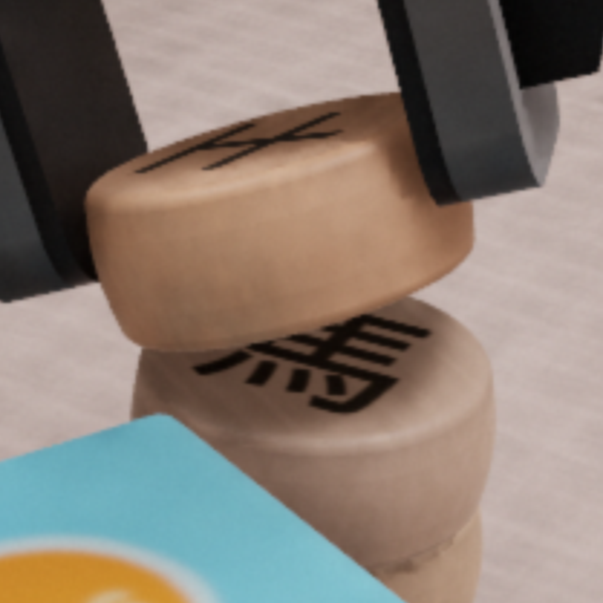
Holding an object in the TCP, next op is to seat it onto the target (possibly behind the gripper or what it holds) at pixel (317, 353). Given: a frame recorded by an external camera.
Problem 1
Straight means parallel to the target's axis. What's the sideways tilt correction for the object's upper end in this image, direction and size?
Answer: Right, 17°
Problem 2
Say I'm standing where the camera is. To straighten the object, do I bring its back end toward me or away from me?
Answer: Toward
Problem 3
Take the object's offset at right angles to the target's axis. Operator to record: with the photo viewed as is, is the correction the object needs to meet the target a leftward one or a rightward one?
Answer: Rightward
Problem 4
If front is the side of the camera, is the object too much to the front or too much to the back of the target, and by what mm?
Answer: Too much to the front, 2.0 mm.
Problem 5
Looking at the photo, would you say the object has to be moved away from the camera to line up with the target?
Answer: Yes
